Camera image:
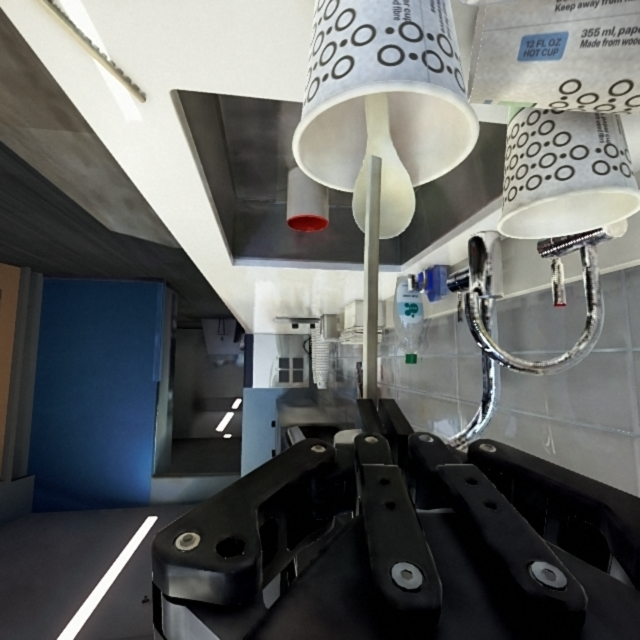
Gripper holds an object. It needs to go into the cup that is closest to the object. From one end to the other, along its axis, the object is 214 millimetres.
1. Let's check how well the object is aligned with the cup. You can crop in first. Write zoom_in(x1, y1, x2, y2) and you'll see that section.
zoom_in(210, 0, 500, 290)
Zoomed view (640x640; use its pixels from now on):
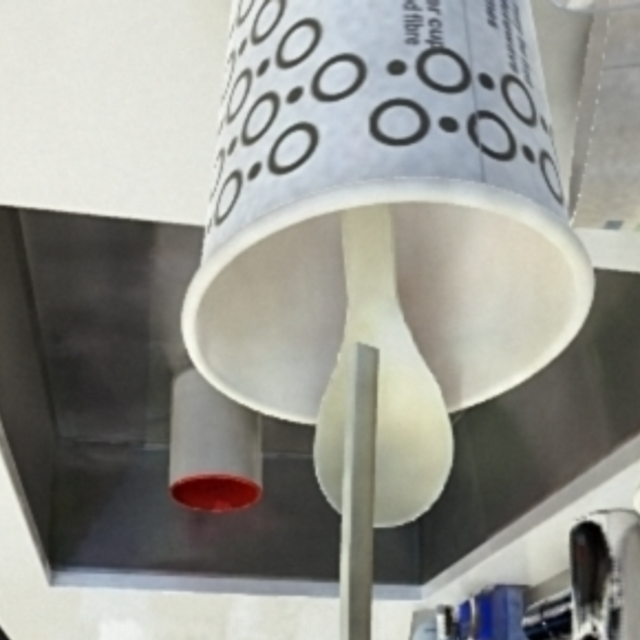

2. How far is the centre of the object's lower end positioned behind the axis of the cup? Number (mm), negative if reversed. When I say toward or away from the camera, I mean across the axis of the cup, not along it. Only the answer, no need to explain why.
0.3

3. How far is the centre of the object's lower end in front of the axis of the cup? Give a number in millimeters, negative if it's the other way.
-0.3

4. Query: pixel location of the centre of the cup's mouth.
[378, 336]

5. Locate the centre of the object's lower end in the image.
[363, 348]

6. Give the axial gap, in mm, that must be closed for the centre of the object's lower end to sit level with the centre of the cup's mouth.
2.3 mm

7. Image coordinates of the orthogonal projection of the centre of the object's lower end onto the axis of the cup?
[378, 346]

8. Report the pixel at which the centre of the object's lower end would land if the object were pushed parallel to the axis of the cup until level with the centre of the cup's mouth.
[363, 339]
